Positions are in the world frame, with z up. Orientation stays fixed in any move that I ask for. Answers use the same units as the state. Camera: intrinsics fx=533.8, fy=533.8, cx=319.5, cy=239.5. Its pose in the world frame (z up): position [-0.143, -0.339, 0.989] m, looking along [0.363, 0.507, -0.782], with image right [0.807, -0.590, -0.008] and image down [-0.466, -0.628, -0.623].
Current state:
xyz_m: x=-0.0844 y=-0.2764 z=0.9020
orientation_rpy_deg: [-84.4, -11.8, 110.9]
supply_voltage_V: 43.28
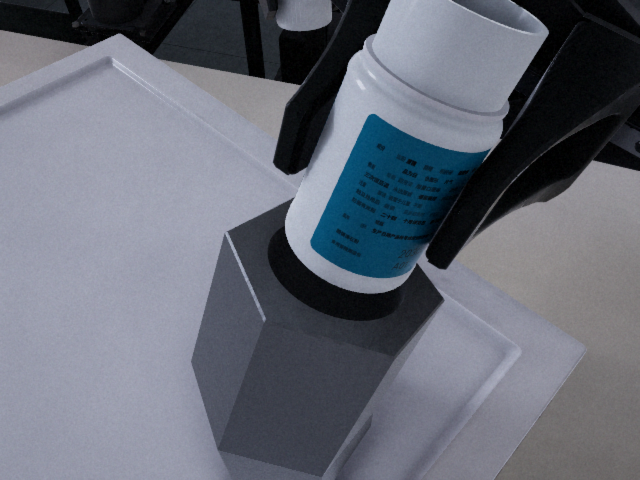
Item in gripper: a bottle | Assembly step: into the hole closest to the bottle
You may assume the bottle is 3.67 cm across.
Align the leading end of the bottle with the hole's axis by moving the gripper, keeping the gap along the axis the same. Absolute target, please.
x=-0.0825 y=-0.2750 z=0.9012
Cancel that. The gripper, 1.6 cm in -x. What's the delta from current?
x=-0.0160 y=0.0000 z=0.0000
